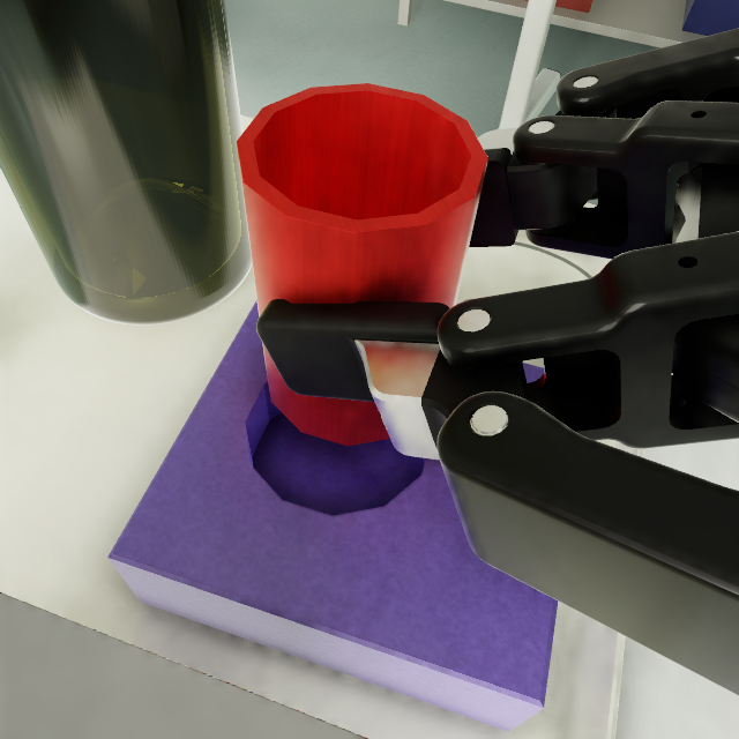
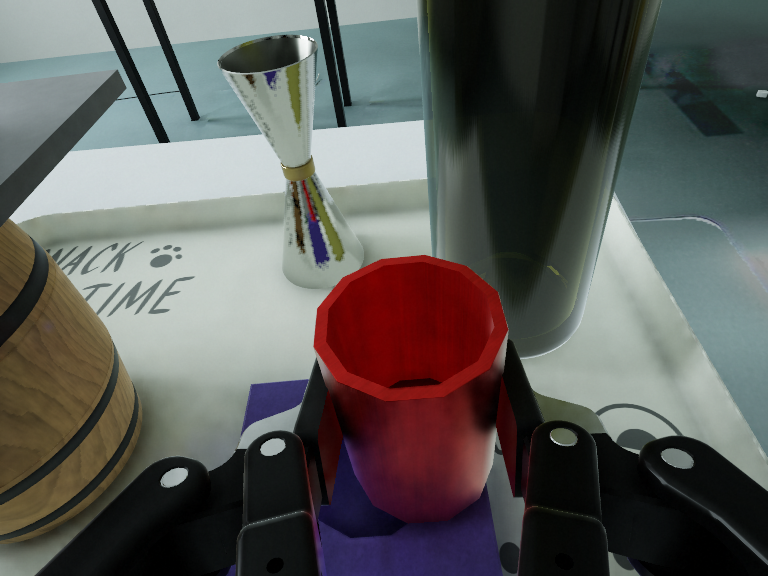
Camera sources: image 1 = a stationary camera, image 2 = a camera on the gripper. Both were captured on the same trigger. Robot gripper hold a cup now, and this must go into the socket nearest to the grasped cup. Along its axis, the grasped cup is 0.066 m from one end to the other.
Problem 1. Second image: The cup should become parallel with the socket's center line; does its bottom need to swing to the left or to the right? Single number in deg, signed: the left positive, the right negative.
-1
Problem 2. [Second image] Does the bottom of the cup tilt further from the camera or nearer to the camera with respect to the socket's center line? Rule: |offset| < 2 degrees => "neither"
neither
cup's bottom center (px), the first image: (352,371)
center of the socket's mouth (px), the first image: (339,427)
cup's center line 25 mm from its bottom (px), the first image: (355,305)
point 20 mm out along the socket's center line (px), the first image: (340,379)
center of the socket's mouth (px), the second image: (370,463)
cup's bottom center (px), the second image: (421,452)
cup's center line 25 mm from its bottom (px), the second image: (417,411)
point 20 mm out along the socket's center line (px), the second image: (361,433)
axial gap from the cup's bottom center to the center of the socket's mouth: 0.6 mm
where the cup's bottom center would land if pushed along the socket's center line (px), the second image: (421,453)
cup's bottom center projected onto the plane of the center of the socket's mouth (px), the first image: (352,372)
